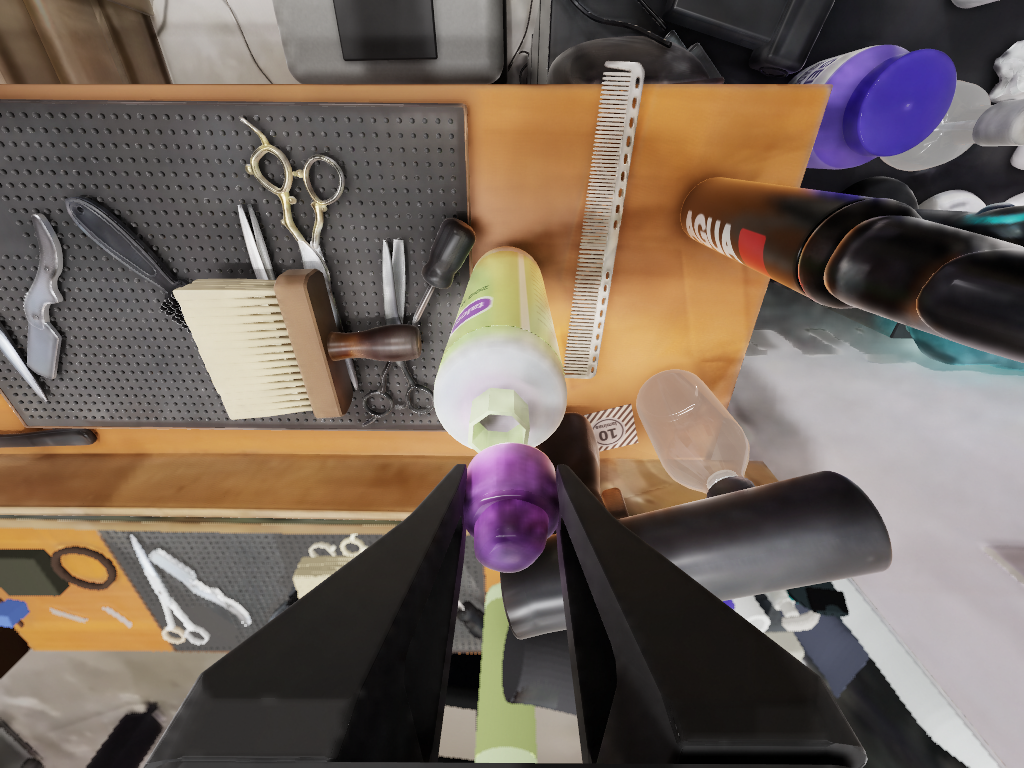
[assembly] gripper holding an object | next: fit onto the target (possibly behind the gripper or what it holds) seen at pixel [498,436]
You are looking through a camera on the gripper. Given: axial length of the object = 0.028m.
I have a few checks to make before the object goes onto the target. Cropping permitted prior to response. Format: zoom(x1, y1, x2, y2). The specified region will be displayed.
zoom(400, 350, 640, 590)
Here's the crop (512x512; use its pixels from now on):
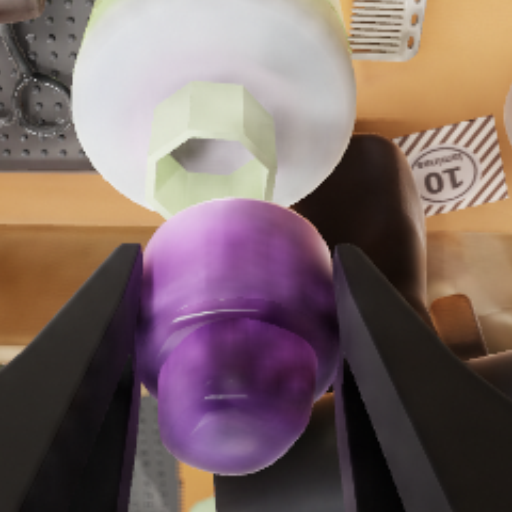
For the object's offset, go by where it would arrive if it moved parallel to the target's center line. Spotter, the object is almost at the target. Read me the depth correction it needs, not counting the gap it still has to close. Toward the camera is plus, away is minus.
+1.5 mm
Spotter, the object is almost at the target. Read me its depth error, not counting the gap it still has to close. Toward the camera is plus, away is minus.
-1.5 mm
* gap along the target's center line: 16.7 mm
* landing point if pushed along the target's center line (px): (237, 193)
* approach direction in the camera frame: [0.00, -0.50, 0.86]
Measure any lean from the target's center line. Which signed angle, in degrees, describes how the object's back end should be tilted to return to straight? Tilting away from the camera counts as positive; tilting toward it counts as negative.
-3°
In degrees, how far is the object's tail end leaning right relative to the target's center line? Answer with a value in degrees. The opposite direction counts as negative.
1
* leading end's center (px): (236, 264)
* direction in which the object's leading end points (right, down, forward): [-0.01, -0.55, 0.83]
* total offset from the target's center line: 4.7 mm
